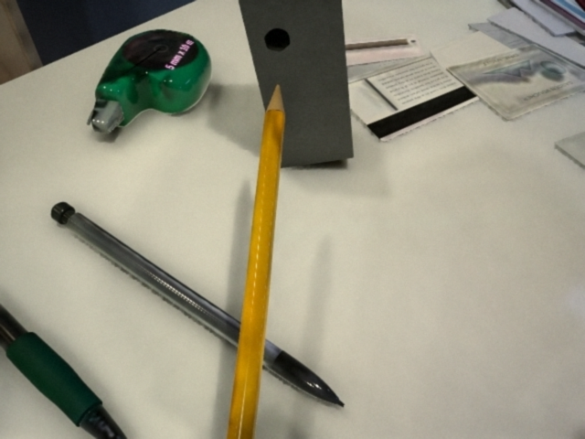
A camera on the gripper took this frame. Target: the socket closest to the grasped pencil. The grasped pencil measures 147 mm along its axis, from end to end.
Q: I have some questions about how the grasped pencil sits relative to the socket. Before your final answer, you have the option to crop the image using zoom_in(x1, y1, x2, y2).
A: zoom_in(140, 0, 330, 190)
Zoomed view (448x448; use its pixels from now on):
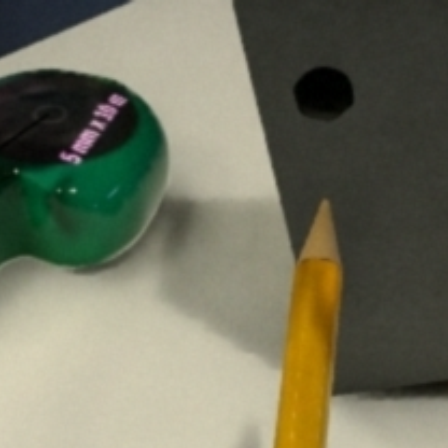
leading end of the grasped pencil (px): (325, 200)
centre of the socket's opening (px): (323, 94)
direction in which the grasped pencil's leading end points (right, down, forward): [0.07, -0.89, 0.45]
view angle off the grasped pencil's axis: 49°
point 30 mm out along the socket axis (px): (330, 201)
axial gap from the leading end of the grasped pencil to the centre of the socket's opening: 27 mm
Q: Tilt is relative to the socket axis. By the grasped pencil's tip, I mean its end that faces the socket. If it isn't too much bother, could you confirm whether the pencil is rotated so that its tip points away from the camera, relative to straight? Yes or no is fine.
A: No
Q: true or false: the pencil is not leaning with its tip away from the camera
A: true
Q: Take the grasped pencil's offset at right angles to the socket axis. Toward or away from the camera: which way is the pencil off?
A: Away from the camera
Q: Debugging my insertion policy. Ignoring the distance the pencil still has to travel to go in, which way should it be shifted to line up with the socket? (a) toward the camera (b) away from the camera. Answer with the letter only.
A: a
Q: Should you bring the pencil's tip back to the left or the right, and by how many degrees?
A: The left, 7°
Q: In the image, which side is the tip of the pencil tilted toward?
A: Right
